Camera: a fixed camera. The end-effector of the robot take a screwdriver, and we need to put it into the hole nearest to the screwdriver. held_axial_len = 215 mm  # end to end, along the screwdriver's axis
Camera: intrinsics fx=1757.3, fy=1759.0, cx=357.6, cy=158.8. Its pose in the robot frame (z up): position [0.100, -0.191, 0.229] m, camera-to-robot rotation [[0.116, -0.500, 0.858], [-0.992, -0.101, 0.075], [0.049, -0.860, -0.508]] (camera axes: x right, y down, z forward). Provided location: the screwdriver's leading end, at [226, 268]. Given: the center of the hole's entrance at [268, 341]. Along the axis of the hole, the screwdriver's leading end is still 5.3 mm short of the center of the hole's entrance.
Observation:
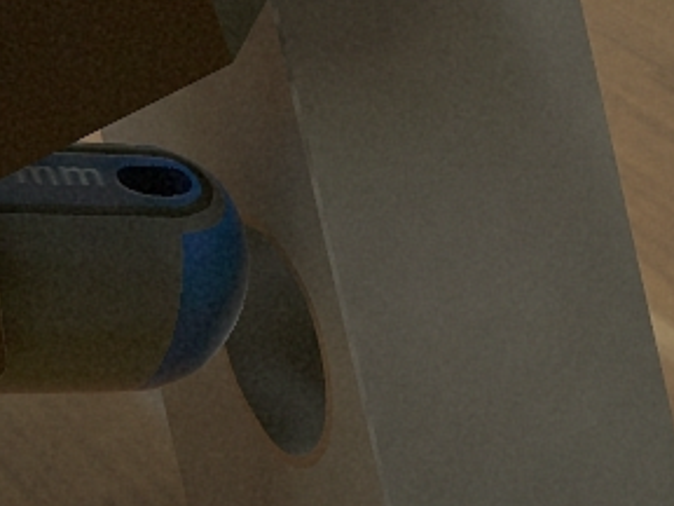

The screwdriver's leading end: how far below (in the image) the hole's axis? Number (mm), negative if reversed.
-11.6
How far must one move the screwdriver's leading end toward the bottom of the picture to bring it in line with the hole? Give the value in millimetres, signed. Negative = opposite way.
11.6
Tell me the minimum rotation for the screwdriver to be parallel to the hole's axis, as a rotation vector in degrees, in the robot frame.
[-13, -10, 1]
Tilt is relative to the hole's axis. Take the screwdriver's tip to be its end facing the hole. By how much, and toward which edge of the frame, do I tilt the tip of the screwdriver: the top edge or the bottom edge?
14° toward the top edge
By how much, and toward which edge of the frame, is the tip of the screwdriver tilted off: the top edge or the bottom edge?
14° toward the bottom edge
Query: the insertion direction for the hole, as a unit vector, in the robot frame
[0.60, -0.80, 0.00]
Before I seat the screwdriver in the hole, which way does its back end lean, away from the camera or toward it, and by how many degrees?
Toward the camera, by 9 degrees.
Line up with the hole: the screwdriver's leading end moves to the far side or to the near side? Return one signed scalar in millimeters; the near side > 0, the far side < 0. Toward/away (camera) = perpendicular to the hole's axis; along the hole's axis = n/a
-5.3
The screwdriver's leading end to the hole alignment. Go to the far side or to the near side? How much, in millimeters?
5.3 mm to the far side
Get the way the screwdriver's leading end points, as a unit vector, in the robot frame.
[0.55, -0.78, -0.28]
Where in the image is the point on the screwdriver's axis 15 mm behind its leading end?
[132, 267]
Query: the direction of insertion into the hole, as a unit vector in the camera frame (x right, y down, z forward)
[0.87, -0.22, 0.45]
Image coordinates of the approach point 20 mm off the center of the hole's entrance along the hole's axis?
[142, 378]
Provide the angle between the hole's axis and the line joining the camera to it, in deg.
68
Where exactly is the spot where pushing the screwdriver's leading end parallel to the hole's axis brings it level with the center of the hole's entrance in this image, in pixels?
[260, 259]
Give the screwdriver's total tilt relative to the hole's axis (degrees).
16
